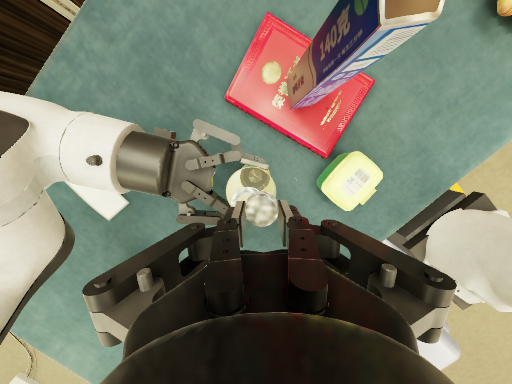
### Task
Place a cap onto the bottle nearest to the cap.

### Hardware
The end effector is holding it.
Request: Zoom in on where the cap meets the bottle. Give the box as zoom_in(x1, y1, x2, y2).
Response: zoom_in(220, 160, 320, 260)
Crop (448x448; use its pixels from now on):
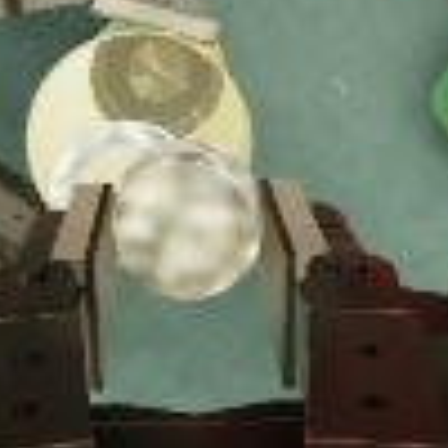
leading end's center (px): (186, 210)
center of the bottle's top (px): (121, 209)
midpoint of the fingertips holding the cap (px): (187, 243)
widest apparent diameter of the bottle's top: 122 px
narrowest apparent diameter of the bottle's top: 117 px
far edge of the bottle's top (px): (115, 267)
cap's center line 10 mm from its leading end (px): (187, 225)
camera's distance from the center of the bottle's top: 17.4 cm
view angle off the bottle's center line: 17°
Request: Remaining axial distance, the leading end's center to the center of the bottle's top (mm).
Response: Can't tell exactly at this size: about 0 to 12 mm. A closer look would help.
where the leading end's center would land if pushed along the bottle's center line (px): (186, 197)
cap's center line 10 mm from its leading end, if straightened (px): (187, 226)
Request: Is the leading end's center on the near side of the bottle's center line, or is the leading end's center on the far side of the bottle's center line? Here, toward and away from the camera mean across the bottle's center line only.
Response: near side
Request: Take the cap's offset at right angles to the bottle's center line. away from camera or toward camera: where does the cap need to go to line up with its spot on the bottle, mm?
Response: away from camera, 4 mm
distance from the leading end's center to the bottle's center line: 13 mm
